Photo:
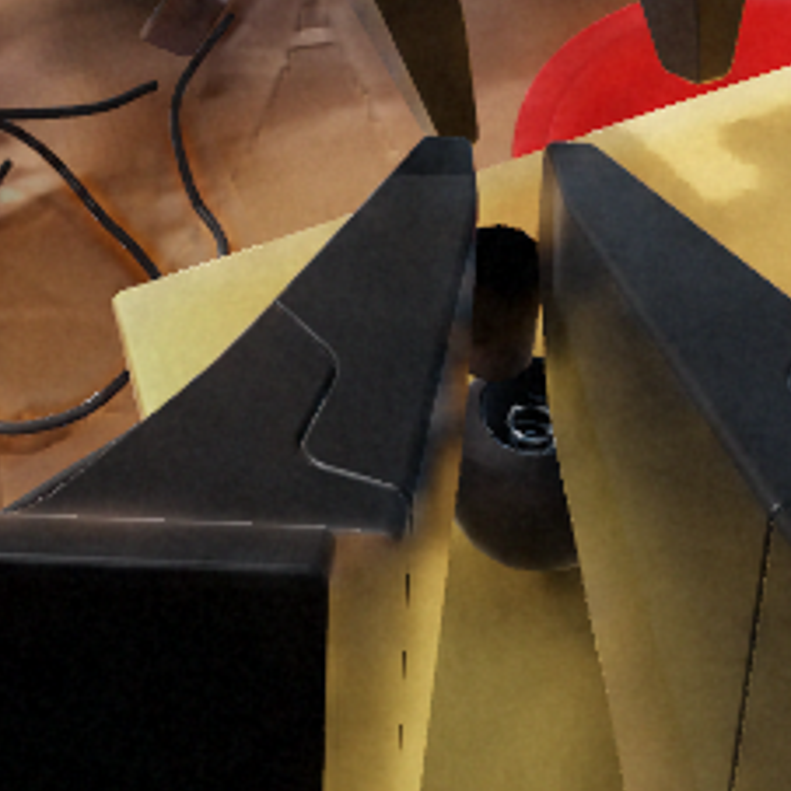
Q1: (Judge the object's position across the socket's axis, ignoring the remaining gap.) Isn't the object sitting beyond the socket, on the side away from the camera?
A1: Yes

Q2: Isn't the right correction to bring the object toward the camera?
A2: Yes

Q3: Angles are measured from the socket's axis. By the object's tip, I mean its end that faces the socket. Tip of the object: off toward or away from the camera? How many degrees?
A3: Away, 5°

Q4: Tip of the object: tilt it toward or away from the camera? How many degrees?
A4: Toward, 5°

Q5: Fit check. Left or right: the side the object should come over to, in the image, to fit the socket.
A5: Right

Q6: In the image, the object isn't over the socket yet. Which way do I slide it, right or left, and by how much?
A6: Right, 3.6 mm

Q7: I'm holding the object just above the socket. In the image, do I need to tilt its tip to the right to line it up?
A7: Yes

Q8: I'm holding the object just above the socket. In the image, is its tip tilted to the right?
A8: No
